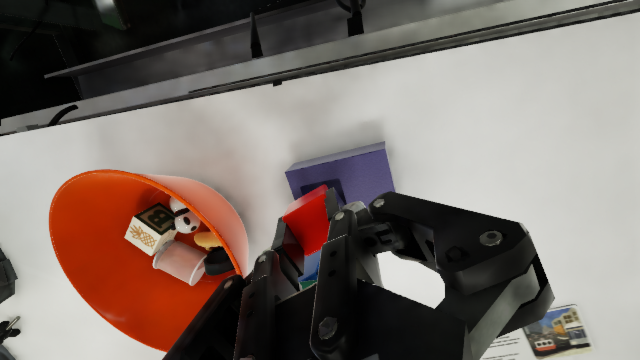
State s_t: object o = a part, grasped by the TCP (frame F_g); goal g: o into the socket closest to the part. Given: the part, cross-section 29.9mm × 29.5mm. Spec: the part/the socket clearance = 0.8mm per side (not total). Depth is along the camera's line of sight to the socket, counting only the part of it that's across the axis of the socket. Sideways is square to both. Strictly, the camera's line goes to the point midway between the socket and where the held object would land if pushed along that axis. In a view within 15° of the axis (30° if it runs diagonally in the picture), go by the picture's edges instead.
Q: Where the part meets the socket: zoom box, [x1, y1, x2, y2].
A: [270, 150, 390, 270]
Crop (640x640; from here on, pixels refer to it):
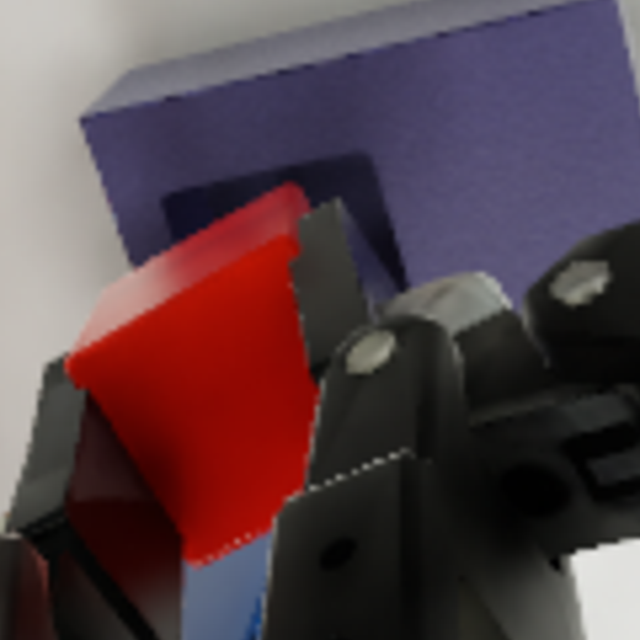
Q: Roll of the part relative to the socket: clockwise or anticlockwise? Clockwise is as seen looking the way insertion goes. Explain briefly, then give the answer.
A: Across its leading end, its midline runs from (156, 382) to (351, 272)
Matched to the socket, that would run from (144, 356) to (363, 299)
So it's rolled about 15° anticlockwise
Answer: anticlockwise
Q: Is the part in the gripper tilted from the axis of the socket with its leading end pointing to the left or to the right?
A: left
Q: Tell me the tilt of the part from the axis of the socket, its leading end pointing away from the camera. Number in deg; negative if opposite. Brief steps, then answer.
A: If it were straight, the part would be seen about 31° from end-on
It's seen about 18° from end-on
Its tail end leans 31 - 18 = 13° nearer to the camera, so its leading end points further from the camera
Answer: 13
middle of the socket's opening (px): (292, 272)
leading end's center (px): (252, 328)
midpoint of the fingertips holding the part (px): (231, 341)
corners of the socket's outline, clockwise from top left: (156, 193), (369, 148), (428, 350), (222, 384)
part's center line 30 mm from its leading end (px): (238, 412)
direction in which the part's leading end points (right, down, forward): [0.04, -0.19, 0.98]
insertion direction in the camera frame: [0.22, -0.35, 0.91]
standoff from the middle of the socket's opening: 16.9 mm
